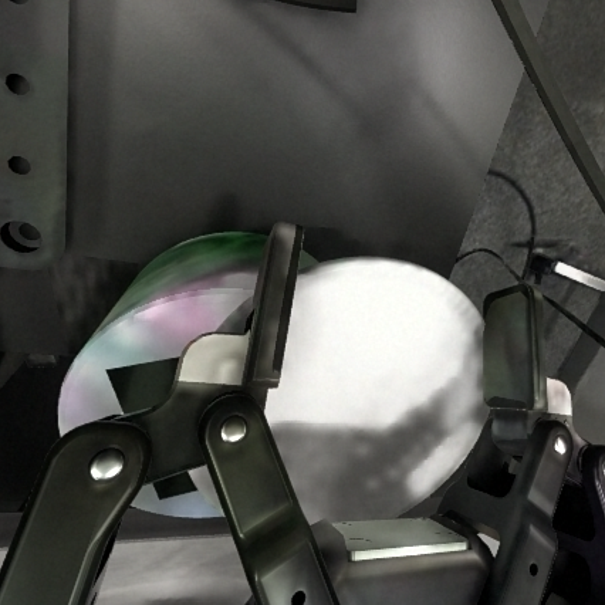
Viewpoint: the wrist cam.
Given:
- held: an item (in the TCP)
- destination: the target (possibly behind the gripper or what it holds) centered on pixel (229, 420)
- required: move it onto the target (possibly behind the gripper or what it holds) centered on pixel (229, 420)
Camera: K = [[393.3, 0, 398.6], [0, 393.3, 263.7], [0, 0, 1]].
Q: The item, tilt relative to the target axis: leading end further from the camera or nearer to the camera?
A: Further

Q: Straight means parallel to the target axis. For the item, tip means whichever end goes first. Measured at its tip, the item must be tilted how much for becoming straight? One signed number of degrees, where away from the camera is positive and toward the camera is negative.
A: -6°

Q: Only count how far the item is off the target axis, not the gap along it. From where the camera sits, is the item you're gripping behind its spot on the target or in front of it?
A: In front

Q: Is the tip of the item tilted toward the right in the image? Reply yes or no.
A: no

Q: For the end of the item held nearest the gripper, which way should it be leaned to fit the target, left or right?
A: left
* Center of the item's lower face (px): [354, 401]
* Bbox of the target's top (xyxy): [58, 295, 367, 519]
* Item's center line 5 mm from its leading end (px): [358, 410]
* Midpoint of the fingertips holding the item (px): [413, 244]
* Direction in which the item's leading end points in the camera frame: [-0.34, -0.29, 0.90]
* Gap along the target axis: 11 mm
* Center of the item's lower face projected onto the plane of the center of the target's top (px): [349, 381]
